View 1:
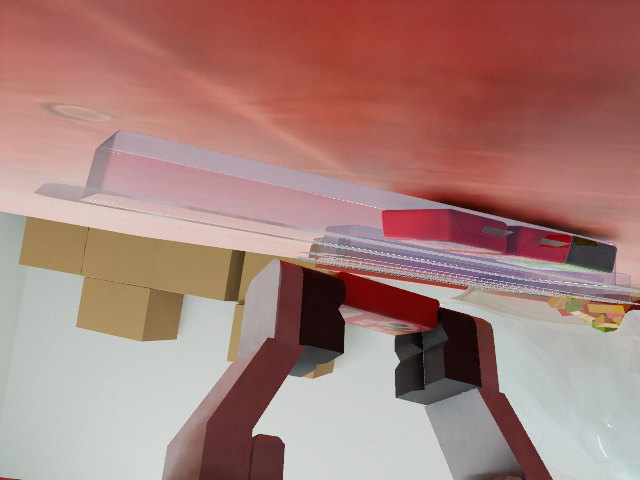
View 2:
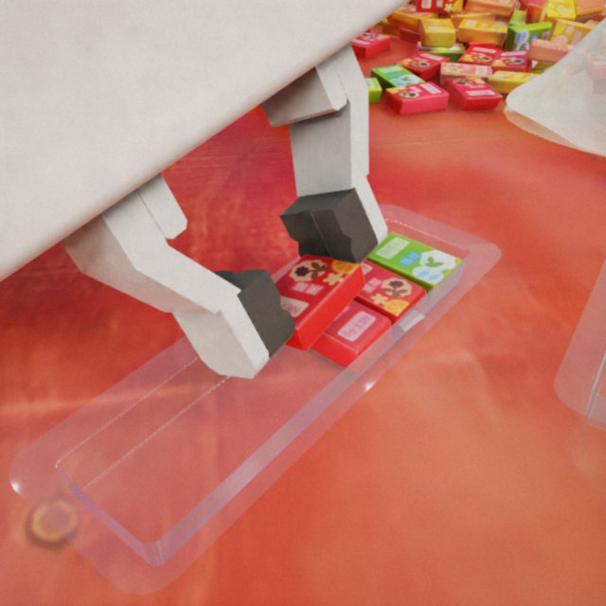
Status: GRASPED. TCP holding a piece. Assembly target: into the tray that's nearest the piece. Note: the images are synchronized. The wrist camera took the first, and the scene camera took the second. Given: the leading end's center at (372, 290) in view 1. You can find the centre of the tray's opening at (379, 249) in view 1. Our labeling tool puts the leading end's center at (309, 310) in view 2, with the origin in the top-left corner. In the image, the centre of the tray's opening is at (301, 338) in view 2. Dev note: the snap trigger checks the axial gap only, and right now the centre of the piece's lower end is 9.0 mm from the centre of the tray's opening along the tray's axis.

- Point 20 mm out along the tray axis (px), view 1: (366, 340)
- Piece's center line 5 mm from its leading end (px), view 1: (369, 312)
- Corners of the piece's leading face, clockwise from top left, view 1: (305, 281), (341, 269), (442, 299), (398, 308)
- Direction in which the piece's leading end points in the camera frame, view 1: [0.16, -0.94, 0.31]
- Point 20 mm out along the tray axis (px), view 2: (302, 272)
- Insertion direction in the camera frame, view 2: [-0.01, 0.78, 0.63]
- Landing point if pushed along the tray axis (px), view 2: (309, 339)
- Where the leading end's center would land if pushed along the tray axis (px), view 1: (378, 249)
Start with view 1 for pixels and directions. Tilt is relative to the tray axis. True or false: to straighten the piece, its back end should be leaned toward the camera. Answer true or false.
false
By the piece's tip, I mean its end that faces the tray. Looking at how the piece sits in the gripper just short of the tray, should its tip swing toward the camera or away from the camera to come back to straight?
Its tip should swing 15° toward the camera.
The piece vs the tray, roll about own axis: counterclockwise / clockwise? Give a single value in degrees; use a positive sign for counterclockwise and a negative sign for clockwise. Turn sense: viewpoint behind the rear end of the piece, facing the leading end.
2
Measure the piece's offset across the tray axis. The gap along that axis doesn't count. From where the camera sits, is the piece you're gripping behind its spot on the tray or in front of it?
Behind
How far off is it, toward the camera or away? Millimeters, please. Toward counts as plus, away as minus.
-1.9 mm
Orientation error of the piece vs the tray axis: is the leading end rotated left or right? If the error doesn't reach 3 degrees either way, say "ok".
ok
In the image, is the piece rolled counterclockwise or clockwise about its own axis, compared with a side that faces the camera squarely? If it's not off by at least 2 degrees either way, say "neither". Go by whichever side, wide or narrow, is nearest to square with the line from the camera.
Clockwise
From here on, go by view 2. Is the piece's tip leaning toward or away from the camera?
It's leaning toward the camera.
